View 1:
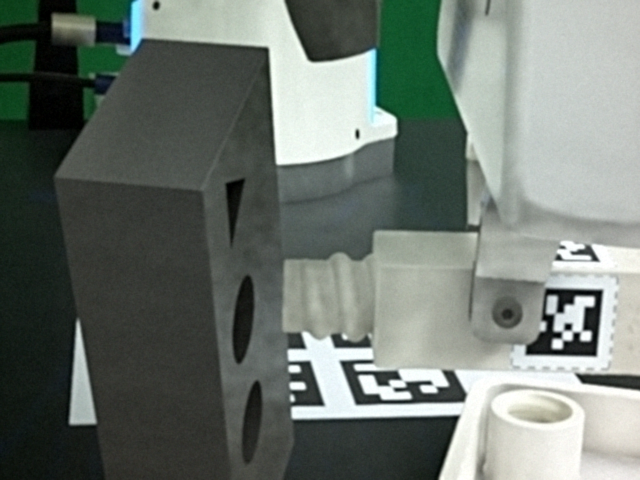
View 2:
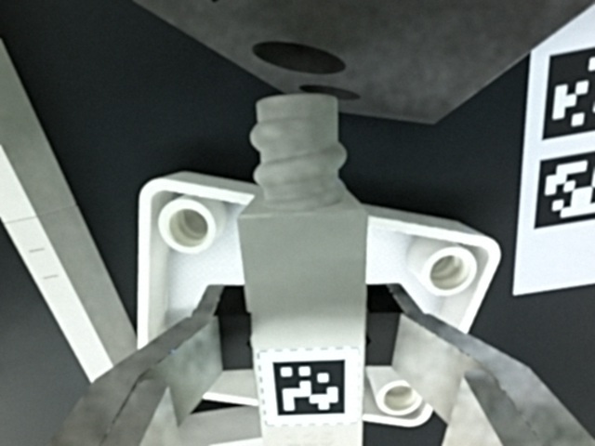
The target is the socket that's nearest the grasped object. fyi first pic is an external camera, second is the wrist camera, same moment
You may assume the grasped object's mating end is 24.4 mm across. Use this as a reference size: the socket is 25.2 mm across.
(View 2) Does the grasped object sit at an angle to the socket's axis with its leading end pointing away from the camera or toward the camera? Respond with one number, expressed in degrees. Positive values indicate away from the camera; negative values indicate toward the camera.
1

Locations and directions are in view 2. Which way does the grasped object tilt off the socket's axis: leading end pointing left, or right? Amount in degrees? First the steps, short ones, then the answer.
Leading end at [296, 100]
50 mm back along its center line: [305, 279]
If it were straight, that would be at [270, 277]
The difference has a component of 34.1 px right
At about 3.28 px/mm, that's 34.1 / 3.28 = 10.4 mm
Its tail end leans asin(10.4 / 50) = 12° that way, so its leading end points left
=> 12° left

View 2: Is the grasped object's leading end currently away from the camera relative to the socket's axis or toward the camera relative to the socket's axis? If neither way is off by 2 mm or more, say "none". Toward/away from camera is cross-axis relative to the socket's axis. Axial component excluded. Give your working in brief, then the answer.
View 2: leading end at [296, 100], socket at [299, 60]
View 1: leading end at [283, 295], socket at [243, 319]
Let g be the gap along the axis, d the offset away from view 2's camera, and s the offset to the right in view 2
s ≈ 0.9 mm
In view 2 it looks 8.6 mm out along the axis: 0.97 g + 0.25 d = 8.6
In view 1 it looks -7.7 mm across the axis (down is positive): 0.94 d - 0.34 s = -7.7
Solving: g = 10.9 mm, d = -7.9 mm
=> Toward
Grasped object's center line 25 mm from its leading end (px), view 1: [373, 297]
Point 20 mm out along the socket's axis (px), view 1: [313, 326]
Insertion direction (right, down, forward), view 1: [-0.98, -0.09, 0.18]
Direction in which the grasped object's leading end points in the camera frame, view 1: [-1.00, -0.03, -0.02]
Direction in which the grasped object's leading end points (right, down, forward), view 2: [-0.05, -0.96, -0.29]
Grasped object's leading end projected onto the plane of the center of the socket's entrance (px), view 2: [304, 51]
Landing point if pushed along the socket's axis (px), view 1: [245, 291]

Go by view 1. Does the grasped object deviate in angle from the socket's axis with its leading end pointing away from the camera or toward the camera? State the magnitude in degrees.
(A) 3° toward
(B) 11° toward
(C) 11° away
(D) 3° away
B

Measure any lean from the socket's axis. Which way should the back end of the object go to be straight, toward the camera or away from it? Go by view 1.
Toward the camera, by 11°.

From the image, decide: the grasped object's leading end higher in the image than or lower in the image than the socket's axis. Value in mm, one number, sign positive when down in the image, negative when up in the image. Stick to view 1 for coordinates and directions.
-7.7
